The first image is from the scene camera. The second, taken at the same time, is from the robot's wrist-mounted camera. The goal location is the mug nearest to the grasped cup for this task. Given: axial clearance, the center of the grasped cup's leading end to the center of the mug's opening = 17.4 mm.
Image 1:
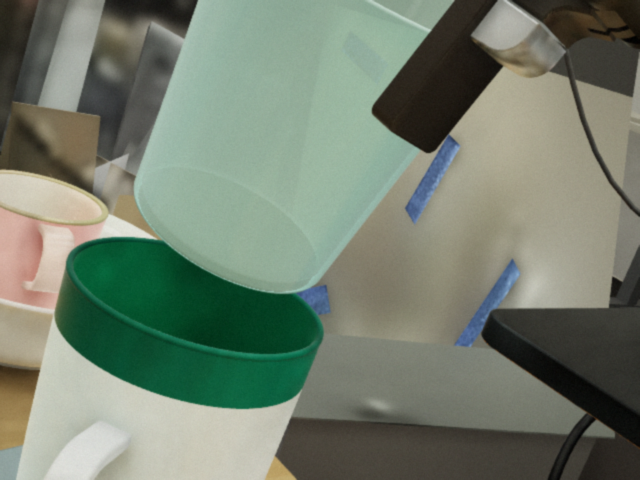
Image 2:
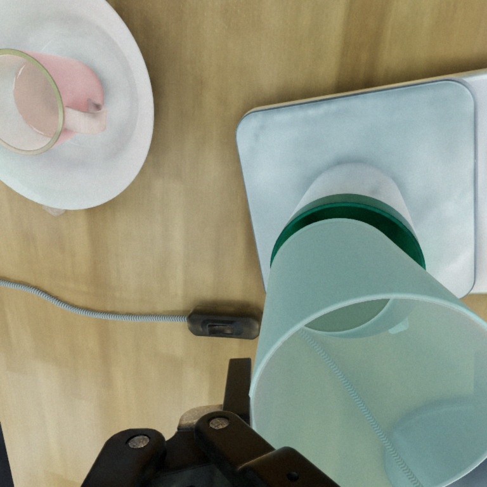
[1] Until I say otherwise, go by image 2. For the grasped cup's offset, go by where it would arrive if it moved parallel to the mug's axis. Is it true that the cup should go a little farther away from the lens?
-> Yes
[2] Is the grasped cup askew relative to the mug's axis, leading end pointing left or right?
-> left
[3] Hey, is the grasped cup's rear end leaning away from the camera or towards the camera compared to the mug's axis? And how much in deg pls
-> towards, 2°
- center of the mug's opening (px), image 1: (199, 291)
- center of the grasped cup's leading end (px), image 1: (228, 230)
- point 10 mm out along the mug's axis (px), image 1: (209, 259)
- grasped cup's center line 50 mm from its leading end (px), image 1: (310, 79)
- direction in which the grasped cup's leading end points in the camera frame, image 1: [-0.47, 0.79, 0.40]
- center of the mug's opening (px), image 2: (344, 275)
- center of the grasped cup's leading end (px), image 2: (334, 278)
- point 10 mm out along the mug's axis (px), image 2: (343, 284)
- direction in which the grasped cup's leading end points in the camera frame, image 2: [0.02, -0.39, 0.92]
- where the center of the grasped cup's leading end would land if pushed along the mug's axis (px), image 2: (336, 261)
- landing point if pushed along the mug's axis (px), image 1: (210, 285)
